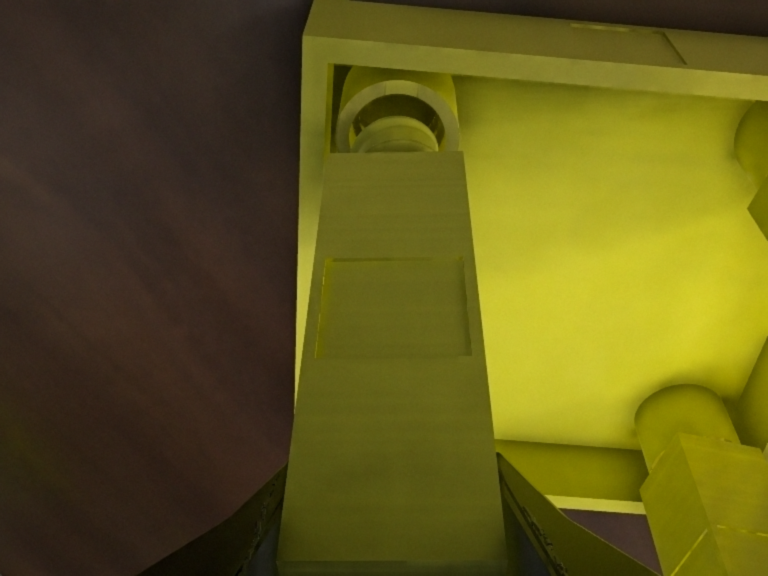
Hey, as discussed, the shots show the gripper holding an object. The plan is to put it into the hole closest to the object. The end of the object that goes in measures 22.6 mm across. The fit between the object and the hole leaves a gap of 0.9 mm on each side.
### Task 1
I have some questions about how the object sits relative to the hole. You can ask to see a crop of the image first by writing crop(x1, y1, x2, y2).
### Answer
crop(230, 60, 570, 400)
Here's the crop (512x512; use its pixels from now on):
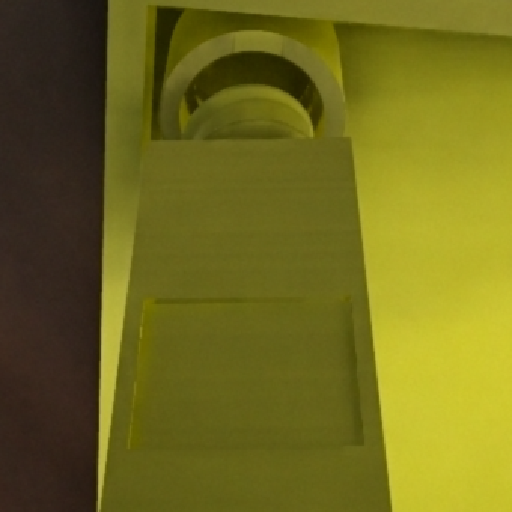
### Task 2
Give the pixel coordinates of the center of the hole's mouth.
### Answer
[252, 119]
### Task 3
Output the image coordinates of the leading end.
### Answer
[252, 134]
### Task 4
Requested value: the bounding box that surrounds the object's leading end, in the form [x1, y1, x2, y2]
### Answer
[190, 80, 313, 185]
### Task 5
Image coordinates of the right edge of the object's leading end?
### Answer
[313, 136]
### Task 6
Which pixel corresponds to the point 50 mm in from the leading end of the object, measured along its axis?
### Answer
[251, 326]
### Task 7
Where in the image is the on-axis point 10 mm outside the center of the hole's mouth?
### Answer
[251, 146]
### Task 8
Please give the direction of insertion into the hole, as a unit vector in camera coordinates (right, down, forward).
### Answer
[0.03, -0.59, 0.81]
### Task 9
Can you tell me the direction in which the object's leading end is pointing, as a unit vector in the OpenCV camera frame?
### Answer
[0.01, -0.65, 0.76]
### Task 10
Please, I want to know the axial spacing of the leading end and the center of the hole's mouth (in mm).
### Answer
4.7 mm
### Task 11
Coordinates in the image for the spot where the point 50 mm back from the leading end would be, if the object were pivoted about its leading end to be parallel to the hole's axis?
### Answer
[246, 300]
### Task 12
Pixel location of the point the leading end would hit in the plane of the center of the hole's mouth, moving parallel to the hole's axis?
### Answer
[252, 122]
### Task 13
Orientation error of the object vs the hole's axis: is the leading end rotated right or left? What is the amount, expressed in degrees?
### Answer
Left, 1 deg
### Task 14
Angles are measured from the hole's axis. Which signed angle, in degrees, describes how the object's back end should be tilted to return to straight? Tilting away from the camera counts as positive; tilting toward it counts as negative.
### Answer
-5°
